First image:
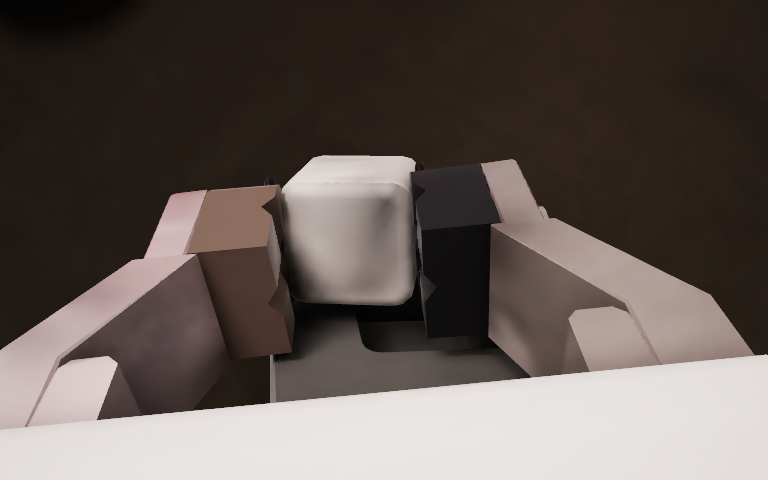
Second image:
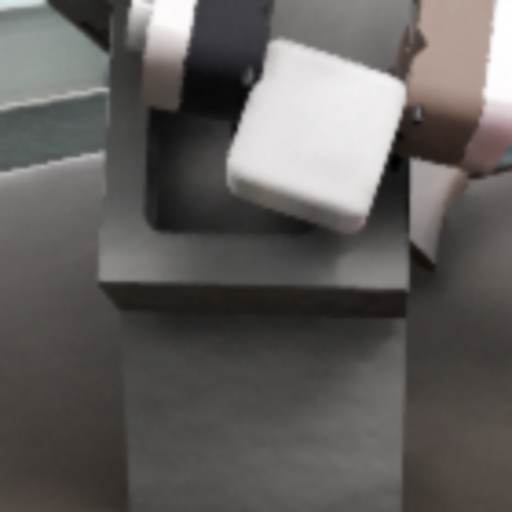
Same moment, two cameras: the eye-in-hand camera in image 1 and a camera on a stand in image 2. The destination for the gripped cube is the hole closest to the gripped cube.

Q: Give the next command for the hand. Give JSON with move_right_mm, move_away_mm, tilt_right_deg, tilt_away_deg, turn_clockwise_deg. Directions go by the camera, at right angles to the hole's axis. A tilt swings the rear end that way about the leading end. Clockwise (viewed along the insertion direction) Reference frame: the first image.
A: {"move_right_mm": 11.1, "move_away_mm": 1.3, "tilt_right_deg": 6, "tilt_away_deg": -6, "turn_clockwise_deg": -17}

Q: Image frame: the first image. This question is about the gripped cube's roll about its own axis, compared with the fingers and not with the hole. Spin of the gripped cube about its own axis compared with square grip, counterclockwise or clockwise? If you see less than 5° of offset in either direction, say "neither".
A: clockwise

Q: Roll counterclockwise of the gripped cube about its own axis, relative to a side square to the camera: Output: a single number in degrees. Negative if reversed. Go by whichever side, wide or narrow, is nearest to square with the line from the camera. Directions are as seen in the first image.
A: -9.8

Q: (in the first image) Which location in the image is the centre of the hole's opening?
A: [426, 306]

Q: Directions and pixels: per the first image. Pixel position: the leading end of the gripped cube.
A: [358, 283]

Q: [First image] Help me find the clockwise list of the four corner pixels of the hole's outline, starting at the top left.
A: [345, 271], [475, 270], [523, 347], [364, 353]

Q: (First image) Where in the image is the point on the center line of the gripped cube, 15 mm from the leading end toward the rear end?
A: [355, 190]

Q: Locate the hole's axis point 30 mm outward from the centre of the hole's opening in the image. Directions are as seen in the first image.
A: [449, 122]

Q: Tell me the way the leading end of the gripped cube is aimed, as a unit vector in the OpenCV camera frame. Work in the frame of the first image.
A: [0.02, 0.94, 0.34]

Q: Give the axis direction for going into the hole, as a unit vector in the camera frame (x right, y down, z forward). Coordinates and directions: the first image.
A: [-0.08, 0.90, 0.43]

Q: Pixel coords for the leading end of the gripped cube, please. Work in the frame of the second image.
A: [313, 153]

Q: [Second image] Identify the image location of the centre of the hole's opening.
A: [233, 149]

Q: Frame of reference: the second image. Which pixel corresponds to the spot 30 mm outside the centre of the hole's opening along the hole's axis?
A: [209, 73]

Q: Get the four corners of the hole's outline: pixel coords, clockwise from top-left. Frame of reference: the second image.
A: [150, 64], [322, 69], [317, 236], [142, 231]

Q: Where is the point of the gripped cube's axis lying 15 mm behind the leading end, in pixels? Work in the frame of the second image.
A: [316, 131]

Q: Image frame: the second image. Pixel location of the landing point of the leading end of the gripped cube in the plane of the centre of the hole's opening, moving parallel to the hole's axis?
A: [314, 161]

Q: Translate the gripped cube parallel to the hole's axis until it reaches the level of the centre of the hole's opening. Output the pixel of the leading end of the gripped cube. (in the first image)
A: [357, 303]

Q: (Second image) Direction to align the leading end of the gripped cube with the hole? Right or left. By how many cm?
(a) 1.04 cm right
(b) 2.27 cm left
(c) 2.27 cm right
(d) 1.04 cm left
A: d
